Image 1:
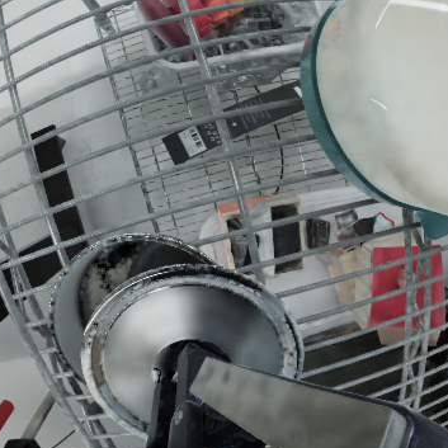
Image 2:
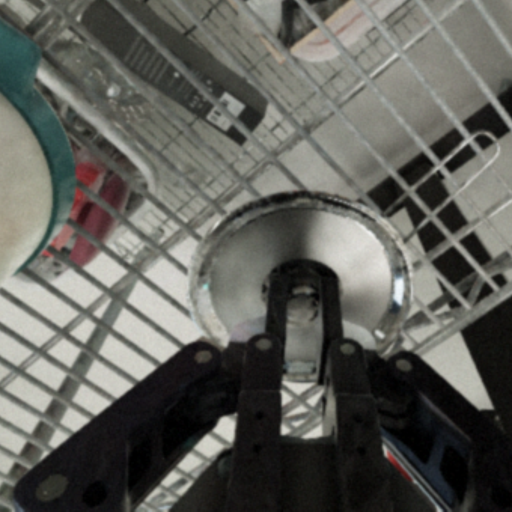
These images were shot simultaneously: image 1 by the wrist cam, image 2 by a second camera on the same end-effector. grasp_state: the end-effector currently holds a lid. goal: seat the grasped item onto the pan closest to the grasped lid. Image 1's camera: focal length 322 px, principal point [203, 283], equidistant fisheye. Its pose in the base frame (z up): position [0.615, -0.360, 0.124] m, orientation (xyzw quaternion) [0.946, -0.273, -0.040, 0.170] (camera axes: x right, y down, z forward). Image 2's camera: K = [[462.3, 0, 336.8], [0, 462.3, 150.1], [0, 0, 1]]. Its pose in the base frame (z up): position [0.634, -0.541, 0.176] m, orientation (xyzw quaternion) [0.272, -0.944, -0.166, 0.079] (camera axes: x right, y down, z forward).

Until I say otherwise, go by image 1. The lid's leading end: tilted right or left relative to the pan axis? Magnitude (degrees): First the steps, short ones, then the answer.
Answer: Leading end at [192, 368]
10 mm back along its center line: [192, 382]
If it were straight, that would be at [192, 382]
The difference has a component of 0.3 px right
At about 2.41 px/mm, that's 0.3 / 2.41 = 0.1 mm
Its rear end leans asin(0.1 / 10) = 1° that way, so its leading end points left
Final answer: Left, 1°
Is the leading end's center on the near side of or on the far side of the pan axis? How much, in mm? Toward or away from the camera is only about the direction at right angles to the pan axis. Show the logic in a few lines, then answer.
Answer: Image 1: leading end at [192, 368], pan at [143, 336]
Image 2: leading end at [302, 288], pan at [309, 309]
Let g be the gap along the axis, d the offset away from image 1's camera, and s the offset to the right in image 1
s ≈ 24.3 mm
In image 1 it looks 7.5 mm out along the axis: 0.52 g + 0.85 d - 0.13 s = 7.5
In image 2 it looks -9.0 mm out along the axis: 0.64 g - 0.21 d - 0.74 s = -9.0
Solving: g = 15.1 mm, d = 3.3 mm
Final answer: Far side, 3.3 mm
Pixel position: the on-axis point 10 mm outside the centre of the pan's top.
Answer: [140, 347]
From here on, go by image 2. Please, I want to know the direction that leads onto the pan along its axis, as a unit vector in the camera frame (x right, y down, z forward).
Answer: [-0.06, -0.36, 0.93]
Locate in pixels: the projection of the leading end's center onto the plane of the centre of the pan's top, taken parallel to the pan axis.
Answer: [302, 267]
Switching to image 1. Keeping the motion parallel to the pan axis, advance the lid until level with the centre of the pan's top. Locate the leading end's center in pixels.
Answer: [192, 350]
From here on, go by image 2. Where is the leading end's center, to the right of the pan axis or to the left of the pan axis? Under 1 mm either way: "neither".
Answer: Left
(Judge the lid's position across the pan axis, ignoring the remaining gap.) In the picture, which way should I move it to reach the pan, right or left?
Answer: right
